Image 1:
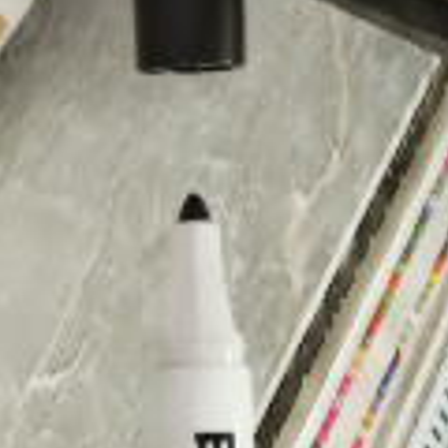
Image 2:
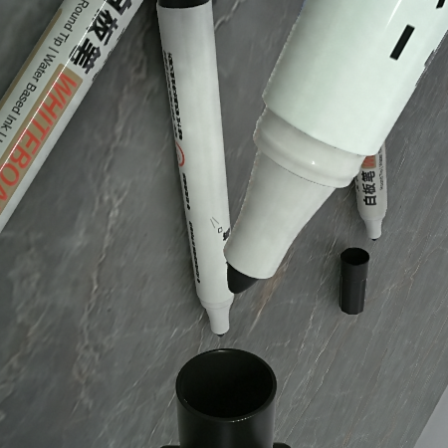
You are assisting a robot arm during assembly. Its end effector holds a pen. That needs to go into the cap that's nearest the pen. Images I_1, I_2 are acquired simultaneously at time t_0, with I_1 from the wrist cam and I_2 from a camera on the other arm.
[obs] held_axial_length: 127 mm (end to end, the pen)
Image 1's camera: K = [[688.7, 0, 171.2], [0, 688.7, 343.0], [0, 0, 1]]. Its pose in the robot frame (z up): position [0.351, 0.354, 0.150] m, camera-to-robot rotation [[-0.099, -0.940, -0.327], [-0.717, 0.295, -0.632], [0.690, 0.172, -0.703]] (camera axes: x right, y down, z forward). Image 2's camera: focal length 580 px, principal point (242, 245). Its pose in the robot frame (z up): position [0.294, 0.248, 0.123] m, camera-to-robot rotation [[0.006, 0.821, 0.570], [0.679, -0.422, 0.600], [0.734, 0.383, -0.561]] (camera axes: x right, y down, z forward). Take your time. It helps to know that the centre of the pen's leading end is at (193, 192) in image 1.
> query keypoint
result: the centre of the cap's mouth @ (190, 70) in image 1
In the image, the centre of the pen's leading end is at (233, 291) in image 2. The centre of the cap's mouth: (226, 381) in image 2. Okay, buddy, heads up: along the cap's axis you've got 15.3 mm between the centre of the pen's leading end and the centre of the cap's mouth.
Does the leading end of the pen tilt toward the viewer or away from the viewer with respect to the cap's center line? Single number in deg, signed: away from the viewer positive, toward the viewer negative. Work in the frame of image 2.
-1

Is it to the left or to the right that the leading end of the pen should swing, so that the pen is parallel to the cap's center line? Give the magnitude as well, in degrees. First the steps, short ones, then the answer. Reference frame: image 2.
Leading end at (233, 291)
30 mm back along its center line: (348, 67)
If it were straight, that would be at (234, 44)
The difference has a component of 115.4 px to the right
At about 10.02 px/mm, that's 115.4 / 10.02 = 11.5 mm
Its back end leans asin(11.5 / 30) = 23° that way, so its leading end points to the left
Answer: right, 23 degrees

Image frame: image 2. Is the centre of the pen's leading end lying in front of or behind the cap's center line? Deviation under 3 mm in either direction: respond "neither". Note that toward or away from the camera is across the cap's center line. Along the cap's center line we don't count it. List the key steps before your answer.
Image 2: leading end at (233, 291), cap at (226, 381)
Image 1: leading end at (193, 192), cap at (190, 70)
Let g be the gap along the axis, d the offset away from image 2's camera, and s the offset to the right in image 2
s ≈ 0.8 mm
In image 2 it looks 10.9 mm out along the axis: 0.71 g + 0.7 d - 0.01 s = 10.9
In image 1 it looks -0.1 mm across the axis (right is positive): -1.0 d + 0.03 s = -0.1
Solving: g = 15.2 mm, d = 0.1 mm
Answer: neither

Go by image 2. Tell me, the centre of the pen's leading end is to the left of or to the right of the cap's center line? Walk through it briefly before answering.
Leading end at (233, 291), cap at (226, 381)
Gap along the axis ≈ 15.3 mm
Pushed straight in, it lands at (232, 380)
Its miss has a component of 6.0 px to the right
Scale that way ≈ 7.21 px/mm
Offset = 6.0 / 7.21 = 0.8 mm
Answer: right

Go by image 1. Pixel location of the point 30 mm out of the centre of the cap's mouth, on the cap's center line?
(198, 297)

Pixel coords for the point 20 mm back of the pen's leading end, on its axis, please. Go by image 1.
(197, 341)

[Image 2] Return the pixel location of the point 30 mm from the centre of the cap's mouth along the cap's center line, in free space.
(226, 185)

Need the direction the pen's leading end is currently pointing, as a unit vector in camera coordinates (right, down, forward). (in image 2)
[-0.40, 0.79, 0.46]

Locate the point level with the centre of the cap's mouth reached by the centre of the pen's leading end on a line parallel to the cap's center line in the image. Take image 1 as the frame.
(189, 69)
